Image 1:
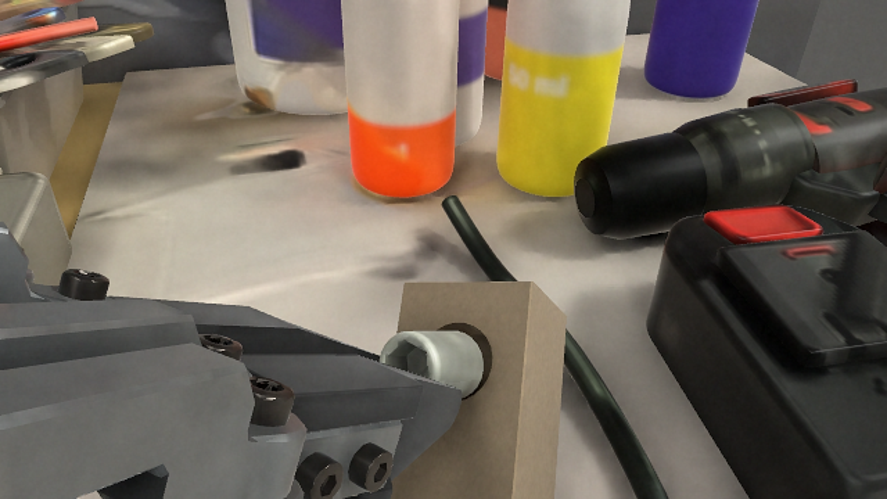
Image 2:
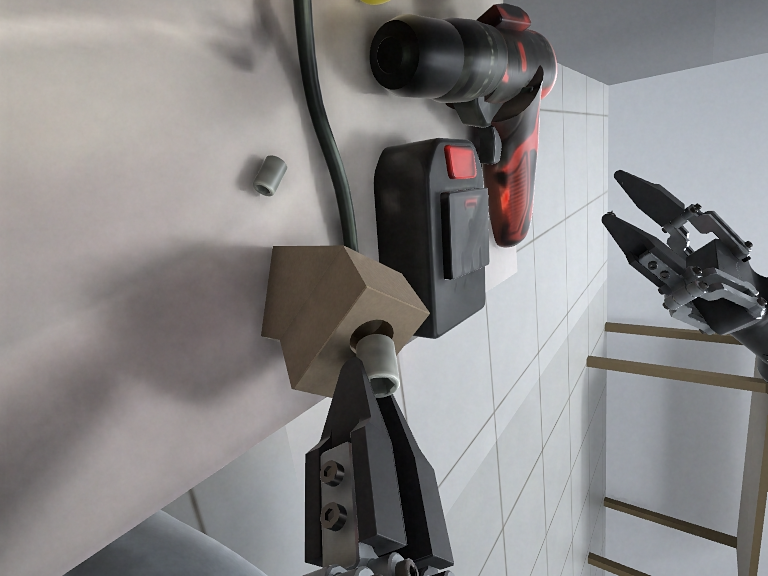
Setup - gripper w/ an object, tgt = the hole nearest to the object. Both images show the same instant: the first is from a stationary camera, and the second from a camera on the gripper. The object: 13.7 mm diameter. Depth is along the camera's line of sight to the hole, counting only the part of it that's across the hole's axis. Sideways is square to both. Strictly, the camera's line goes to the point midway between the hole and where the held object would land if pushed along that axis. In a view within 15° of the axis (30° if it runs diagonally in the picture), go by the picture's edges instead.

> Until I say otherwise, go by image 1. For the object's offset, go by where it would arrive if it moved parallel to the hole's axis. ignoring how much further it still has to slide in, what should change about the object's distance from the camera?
make it farther
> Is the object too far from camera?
No
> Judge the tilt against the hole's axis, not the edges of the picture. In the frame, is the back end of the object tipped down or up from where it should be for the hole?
down
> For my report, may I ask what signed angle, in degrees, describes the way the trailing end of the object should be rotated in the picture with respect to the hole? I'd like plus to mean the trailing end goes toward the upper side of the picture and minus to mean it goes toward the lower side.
+16°
